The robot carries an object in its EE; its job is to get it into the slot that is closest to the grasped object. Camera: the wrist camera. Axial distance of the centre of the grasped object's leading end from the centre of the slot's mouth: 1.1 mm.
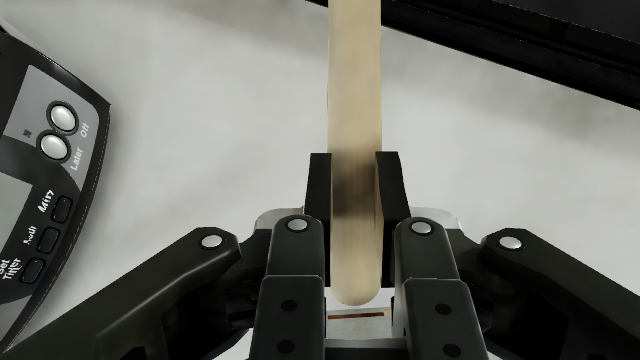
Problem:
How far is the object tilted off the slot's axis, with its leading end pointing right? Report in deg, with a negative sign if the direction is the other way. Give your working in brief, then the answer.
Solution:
Leading end at (354, 305)
50 mm back along its center line: (354, 159)
If it were straight, that would be at (343, 159)
The difference has a component of 11.4 px right
At about 3.21 px/mm, that's 11.4 / 3.21 = 3.6 mm
Its rear end leans asin(3.6 / 50) = 4° that way, so its leading end points left
Final answer: -4
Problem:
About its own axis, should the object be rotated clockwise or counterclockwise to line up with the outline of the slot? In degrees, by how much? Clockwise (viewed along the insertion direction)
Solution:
1° clockwise
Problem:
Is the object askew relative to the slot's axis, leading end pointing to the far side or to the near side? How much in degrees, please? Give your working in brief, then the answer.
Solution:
If it were straight, the object would be seen about 62° from end-on
It's seen about 61° from end-on
Its rear end leans 62 - 61 = 1° to the near side, so its leading end points to the far side
Final answer: 1° to the far side
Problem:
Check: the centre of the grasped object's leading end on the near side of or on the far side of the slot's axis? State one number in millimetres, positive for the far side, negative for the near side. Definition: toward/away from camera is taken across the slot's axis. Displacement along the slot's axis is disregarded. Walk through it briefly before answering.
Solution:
Leading end at (354, 305), slot at (355, 315)
Gap along the axis ≈ 1.1 mm
Pushed straight in, it lands at (354, 308)
Its miss has a component of 7.7 px to the far side
Scale that way ≈ 1.48 px/mm
Offset = 7.7 / 1.48 = 5.2 mm
Final answer: 5.2
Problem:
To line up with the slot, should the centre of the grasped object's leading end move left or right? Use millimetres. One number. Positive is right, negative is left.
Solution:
0.3
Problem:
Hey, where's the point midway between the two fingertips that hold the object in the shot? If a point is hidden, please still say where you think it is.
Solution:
(354, 184)
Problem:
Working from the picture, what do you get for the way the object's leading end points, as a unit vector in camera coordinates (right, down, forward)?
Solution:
[0.01, 0.97, 0.26]
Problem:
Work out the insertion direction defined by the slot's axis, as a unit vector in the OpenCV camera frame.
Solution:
[0.09, 0.97, 0.23]
